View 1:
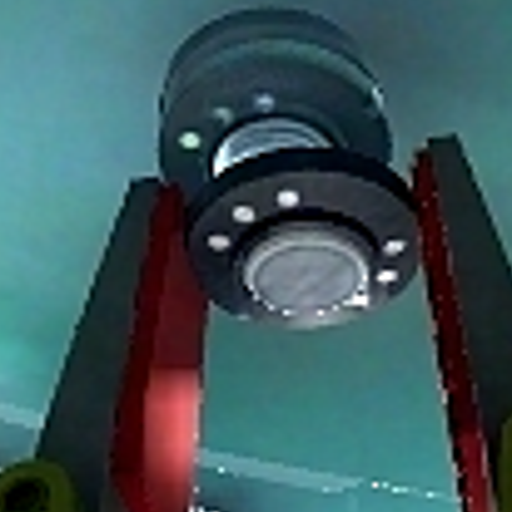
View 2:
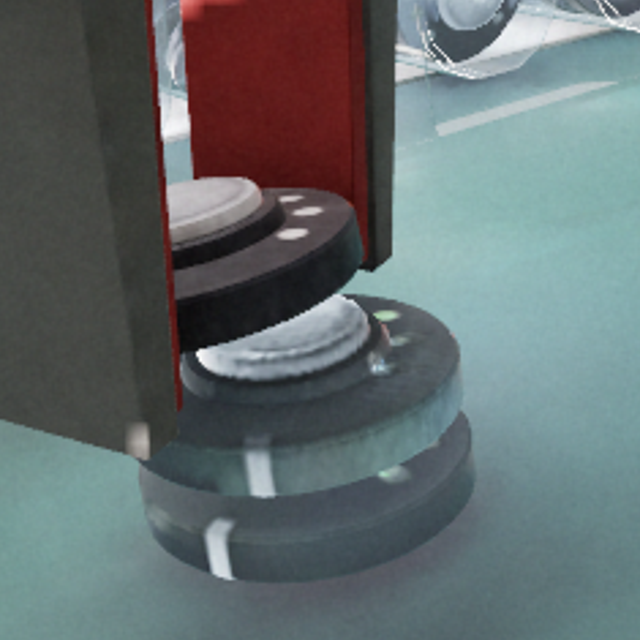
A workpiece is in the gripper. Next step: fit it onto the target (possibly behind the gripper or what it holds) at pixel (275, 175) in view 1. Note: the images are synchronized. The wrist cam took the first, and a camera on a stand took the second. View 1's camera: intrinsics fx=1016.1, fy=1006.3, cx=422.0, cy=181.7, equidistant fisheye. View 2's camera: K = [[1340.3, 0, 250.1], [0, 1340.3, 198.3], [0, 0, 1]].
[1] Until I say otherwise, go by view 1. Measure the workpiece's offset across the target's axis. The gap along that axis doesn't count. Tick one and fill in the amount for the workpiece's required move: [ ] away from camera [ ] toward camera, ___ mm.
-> Toward camera, 8 mm
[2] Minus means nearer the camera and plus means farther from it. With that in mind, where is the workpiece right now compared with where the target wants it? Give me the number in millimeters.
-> +8 mm
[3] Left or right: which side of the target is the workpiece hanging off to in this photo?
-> right
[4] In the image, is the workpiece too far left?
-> No
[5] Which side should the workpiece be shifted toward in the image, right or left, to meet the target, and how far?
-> Left, 4 mm
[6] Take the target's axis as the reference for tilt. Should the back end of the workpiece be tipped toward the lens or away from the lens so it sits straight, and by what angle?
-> Toward the lens, 5.3°
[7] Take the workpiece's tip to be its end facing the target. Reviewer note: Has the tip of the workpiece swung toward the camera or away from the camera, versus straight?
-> The tip has swung 5.3° toward the camera.
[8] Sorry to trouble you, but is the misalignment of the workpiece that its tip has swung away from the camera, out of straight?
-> No
